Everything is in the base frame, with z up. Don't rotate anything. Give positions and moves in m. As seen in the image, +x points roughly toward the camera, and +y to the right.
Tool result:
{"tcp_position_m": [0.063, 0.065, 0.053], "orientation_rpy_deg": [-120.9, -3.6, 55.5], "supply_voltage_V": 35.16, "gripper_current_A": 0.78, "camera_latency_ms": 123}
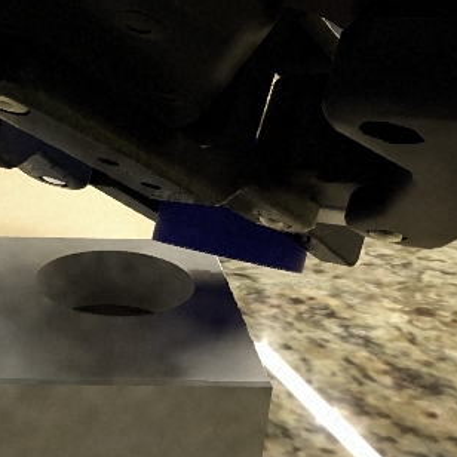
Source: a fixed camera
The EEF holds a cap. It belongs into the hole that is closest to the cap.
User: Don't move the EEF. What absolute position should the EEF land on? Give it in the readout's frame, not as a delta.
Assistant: [0.063, 0.065, 0.053]
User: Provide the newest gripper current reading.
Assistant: 0.78 A
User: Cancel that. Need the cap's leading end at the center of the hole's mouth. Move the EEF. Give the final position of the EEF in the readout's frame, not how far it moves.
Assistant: [0.058, 0.044, 0.045]
